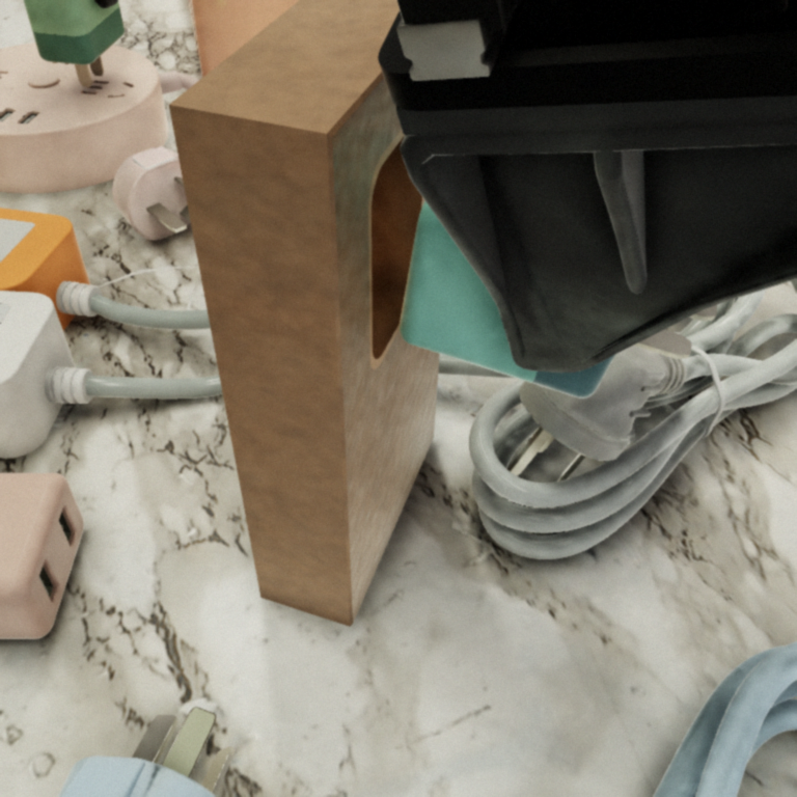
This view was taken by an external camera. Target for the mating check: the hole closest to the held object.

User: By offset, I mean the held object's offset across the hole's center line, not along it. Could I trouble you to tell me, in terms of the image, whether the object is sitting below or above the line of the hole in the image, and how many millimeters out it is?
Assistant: Above, 0.6 mm
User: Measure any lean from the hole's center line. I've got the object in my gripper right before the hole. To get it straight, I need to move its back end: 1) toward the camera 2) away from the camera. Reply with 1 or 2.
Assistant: 1
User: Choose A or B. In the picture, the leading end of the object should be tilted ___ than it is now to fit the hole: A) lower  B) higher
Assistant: A
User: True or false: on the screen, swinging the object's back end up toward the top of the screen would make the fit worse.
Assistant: False
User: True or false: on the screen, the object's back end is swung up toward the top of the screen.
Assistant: False
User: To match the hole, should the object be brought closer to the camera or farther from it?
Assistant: Closer
